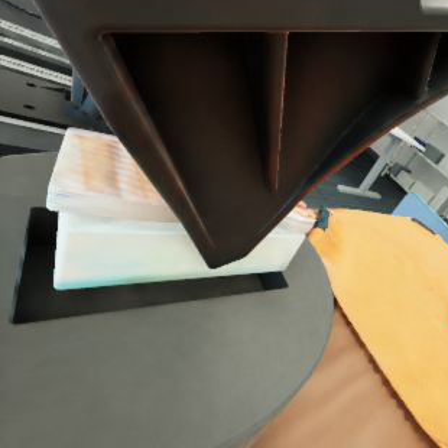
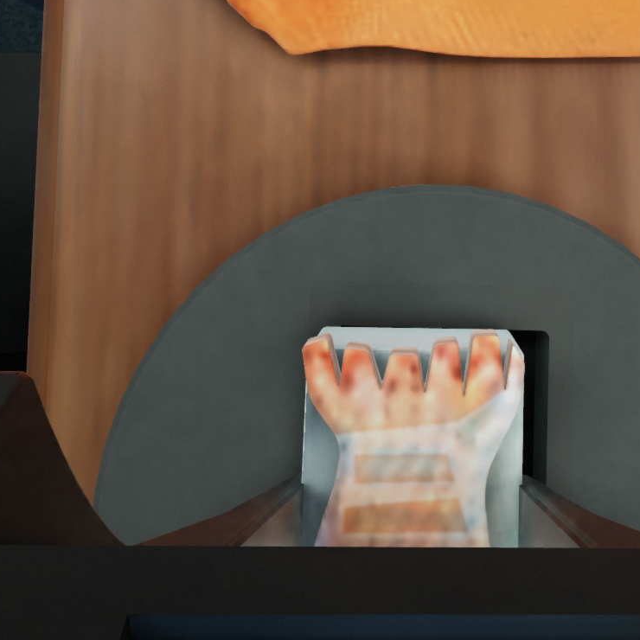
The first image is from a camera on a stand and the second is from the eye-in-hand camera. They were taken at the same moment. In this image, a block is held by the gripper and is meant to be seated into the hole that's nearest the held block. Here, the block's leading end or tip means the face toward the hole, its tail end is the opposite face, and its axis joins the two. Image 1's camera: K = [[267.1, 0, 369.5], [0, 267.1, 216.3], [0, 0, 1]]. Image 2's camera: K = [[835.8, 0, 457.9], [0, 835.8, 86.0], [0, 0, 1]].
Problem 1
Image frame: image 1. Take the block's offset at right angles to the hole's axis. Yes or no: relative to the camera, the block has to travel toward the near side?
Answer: Yes

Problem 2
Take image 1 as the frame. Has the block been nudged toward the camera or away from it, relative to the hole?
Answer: Away from it

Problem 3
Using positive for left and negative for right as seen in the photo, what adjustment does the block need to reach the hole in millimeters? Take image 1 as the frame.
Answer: +1.0 mm

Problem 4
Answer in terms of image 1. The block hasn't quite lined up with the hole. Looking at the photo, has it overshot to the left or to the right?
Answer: It has overshot to the right.
